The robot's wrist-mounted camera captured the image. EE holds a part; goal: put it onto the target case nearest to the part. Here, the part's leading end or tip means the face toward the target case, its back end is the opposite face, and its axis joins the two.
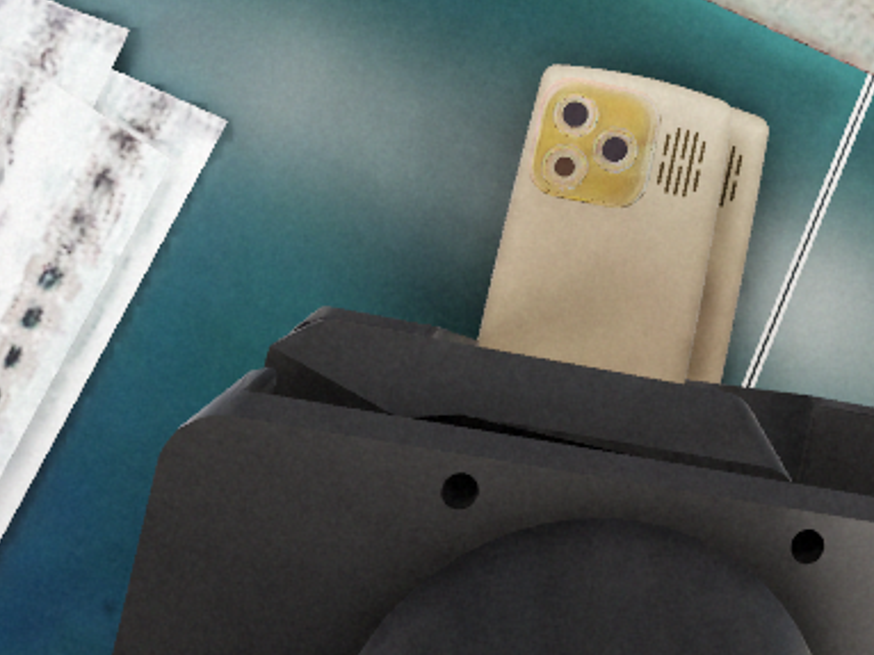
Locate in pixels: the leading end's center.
(588, 329)

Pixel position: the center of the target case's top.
(631, 335)

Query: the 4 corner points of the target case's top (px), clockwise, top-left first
(593, 87), (759, 121), (669, 587), (498, 556)

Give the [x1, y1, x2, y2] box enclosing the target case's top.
[498, 87, 759, 587]

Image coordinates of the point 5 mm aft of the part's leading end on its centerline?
(589, 335)

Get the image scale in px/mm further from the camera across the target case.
3.7

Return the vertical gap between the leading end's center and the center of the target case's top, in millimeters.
3.9

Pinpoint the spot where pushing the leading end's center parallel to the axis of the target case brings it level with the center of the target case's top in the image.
(589, 325)

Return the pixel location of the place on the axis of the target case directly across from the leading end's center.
(631, 340)

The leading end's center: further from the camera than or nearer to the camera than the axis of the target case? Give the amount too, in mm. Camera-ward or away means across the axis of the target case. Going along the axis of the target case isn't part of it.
2.2 mm nearer

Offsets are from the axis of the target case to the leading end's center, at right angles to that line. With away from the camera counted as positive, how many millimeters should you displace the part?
2.2 mm

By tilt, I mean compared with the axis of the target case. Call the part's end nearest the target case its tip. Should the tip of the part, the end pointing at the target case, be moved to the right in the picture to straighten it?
Yes

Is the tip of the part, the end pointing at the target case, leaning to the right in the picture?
No

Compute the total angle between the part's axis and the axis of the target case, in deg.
4
